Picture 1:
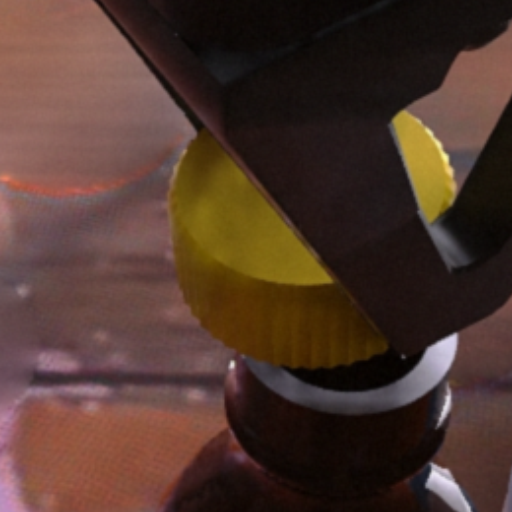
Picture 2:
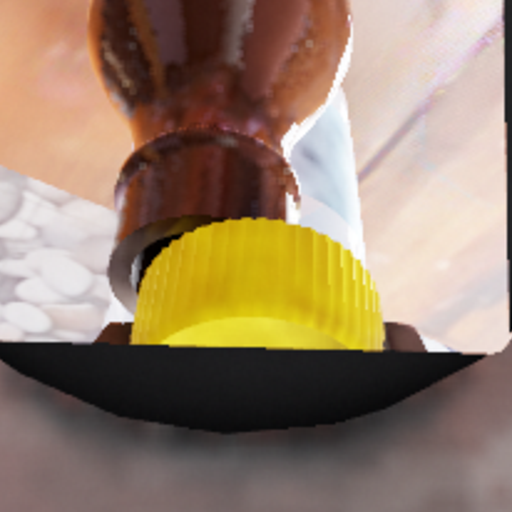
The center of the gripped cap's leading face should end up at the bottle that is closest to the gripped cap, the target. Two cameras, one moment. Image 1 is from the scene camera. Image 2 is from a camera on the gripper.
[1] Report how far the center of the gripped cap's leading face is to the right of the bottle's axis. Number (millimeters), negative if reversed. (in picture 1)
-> -5
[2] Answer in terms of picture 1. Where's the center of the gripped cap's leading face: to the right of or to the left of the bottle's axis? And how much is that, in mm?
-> Left, 5 mm
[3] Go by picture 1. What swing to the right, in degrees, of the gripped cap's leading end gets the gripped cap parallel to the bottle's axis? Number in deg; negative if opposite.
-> -4
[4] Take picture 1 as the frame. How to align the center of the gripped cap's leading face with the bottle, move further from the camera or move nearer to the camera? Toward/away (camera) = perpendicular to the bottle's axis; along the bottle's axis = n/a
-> Nearer
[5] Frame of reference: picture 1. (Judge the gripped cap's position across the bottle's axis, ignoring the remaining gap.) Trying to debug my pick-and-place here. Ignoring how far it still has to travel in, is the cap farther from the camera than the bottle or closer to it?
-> Farther
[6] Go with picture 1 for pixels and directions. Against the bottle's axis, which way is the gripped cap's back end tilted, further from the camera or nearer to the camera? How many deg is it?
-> Nearer, 4 degrees
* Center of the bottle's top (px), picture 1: (344, 326)
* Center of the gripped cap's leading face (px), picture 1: (310, 259)
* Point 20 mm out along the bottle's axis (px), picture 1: (358, 206)
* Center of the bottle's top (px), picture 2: (201, 280)
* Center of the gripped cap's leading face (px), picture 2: (258, 309)
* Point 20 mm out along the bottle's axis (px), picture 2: (191, 425)
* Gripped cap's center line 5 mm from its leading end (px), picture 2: (257, 341)
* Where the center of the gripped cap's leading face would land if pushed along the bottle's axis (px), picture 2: (259, 281)
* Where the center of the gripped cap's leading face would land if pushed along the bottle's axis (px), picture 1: (307, 284)
